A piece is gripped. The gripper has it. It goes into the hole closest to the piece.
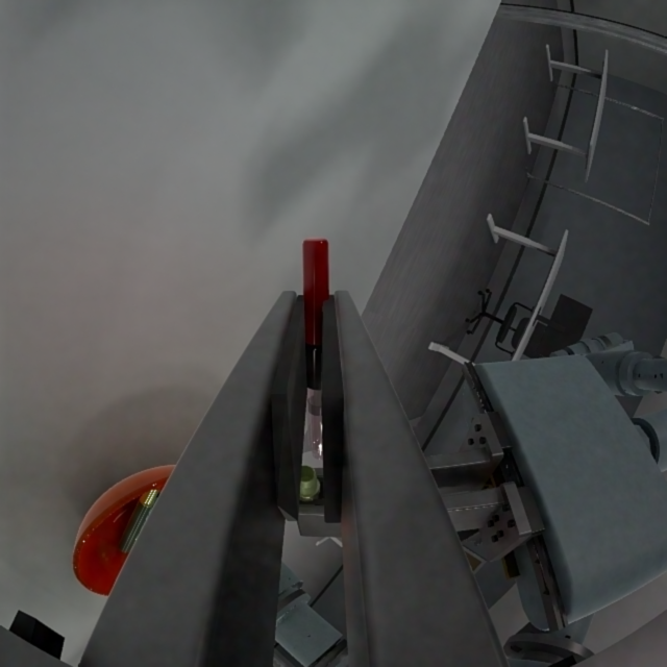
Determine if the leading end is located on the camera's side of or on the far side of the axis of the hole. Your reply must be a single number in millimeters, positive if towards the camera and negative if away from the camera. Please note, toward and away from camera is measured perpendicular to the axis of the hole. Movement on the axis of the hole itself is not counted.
+2
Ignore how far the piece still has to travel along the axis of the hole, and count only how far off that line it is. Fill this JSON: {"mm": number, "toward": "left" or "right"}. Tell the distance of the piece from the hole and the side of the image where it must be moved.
{"mm": 6, "toward": "left"}
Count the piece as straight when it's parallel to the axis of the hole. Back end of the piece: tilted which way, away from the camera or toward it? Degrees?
Away from the camera, 12°
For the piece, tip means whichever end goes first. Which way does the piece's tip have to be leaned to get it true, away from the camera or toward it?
Away
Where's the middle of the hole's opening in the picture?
(304,473)
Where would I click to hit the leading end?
(320,453)
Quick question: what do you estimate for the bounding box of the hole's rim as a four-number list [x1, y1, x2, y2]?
[295, 465, 314, 481]
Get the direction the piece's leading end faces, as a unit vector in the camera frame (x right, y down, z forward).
[0.00, 0.90, 0.43]
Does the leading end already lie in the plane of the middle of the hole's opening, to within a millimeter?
no
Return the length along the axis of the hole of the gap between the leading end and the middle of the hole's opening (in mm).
17
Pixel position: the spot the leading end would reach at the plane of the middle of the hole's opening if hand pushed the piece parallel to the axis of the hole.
(320,476)
